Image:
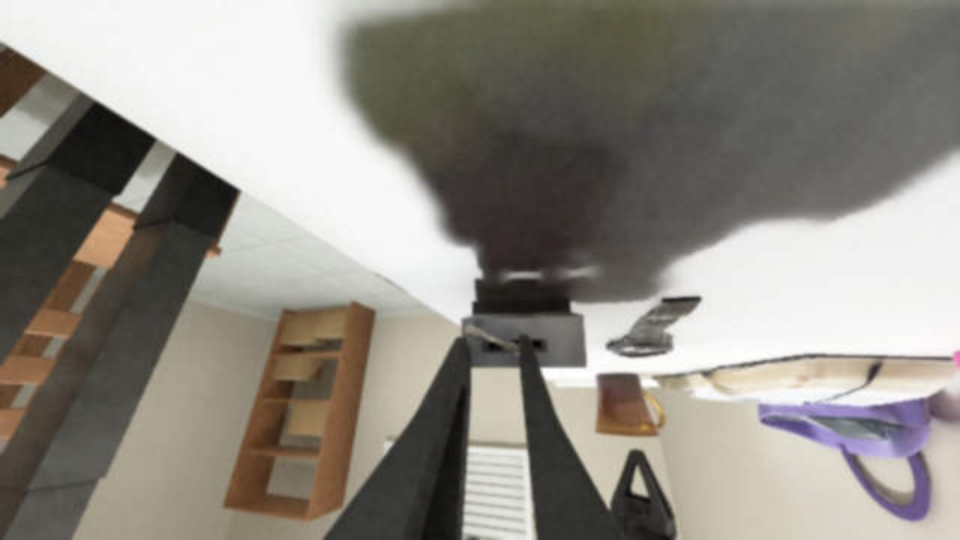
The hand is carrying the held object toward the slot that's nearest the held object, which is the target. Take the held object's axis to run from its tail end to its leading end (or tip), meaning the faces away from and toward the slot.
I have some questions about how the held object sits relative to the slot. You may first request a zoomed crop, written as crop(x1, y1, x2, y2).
crop(420, 210, 600, 390)
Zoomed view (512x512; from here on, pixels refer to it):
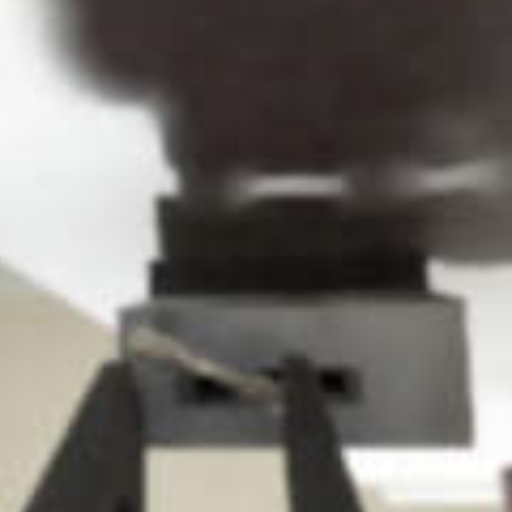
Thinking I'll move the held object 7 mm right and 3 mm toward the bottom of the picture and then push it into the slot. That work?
Not yet. Tilt the held object's tail end 6° toward the bottom of the picture, pivoting on its leading end. Turn it 23° counterclockwise, as seen from its tail end. Then make that move, and guide it straight in.
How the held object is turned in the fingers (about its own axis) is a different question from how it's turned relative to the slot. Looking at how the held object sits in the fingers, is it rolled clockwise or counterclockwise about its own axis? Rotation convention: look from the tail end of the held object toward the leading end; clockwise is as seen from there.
Clockwise
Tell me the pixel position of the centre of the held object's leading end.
[213, 367]
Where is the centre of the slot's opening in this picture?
[267, 387]
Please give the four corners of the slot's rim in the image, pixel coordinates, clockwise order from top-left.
[188, 373], [347, 370], [348, 402], [189, 404]
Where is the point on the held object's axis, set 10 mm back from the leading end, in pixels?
[205, 369]
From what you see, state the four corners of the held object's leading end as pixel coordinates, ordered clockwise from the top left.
[146, 329], [289, 388], [282, 407], [138, 348]
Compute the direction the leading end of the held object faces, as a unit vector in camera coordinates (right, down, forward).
[0.14, 0.21, 0.97]
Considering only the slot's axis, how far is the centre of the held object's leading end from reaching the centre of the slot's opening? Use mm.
Can't tell exactly when looking along the axis: about 0 to 8 mm. A side view would settle it.
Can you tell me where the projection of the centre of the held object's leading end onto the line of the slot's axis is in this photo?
[266, 391]
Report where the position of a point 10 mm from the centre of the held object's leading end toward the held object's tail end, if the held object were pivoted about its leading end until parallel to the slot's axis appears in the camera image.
[206, 378]
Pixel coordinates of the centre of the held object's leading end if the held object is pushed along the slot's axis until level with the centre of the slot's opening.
[215, 364]
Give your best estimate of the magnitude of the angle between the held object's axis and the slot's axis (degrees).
6°
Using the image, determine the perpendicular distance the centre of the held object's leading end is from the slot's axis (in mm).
8 mm
